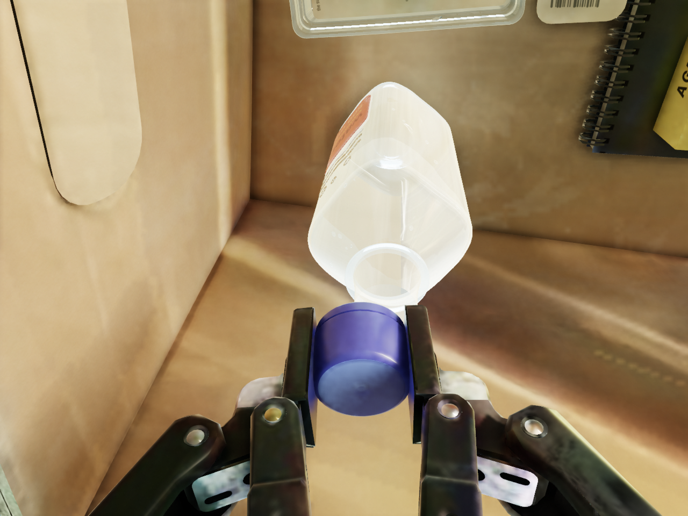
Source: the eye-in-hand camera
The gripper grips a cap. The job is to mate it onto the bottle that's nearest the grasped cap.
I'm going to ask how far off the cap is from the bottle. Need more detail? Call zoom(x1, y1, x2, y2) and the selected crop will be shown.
zoom(220, 200, 480, 460)
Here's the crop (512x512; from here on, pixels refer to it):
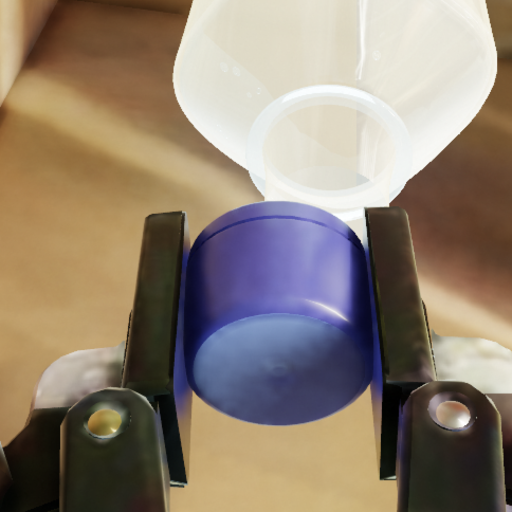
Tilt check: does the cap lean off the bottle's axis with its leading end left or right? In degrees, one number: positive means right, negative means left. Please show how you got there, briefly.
Leading end at (277, 264)
20 mm back along its center line: (278, 362)
If it were straight, that would be at (268, 356)
The difference has a component of 10.9 px right
At about 6.83 px/mm, that's 10.9 / 6.83 = 1.6 mm
Its rear end leans asin(1.6 / 20) = 5° that way, so its leading end points left
=> -5
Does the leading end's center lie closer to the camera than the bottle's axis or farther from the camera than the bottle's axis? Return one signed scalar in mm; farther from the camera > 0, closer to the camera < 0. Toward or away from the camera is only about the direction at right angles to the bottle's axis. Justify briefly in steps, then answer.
Leading end at (277, 264), bottle at (326, 216)
Gap along the axis ≈ 22.6 mm
Pushed straight on, it lands at (285, 180)
Its miss has a component of 32.9 px closer to the camera
Scale that way ≈ 4.3 px/mm
Offset = 32.9 / 4.3 = 7.7 mm
=> -7.7
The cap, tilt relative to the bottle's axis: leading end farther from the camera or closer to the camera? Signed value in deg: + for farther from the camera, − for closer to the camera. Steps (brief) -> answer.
Leading end at (277, 264)
20 mm back along its center line: (278, 362)
If it were straight, that would be at (268, 356)
The difference has a component of 4.9 px farther from the camera
At about 4.76 px/mm, that's 4.9 / 4.76 = 1.0 mm
Its rear end leans asin(1.0 / 20) = 3° that way, so its leading end points closer to the camera
=> -3
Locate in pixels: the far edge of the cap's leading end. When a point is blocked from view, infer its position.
(273, 325)
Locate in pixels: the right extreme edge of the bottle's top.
(389, 220)
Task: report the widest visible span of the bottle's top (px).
124
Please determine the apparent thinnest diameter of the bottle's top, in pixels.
95
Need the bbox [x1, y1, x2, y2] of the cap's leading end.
[187, 197, 367, 325]
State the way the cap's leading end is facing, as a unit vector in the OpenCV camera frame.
[0.01, -0.60, 0.80]
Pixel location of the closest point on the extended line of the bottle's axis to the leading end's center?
(322, 302)
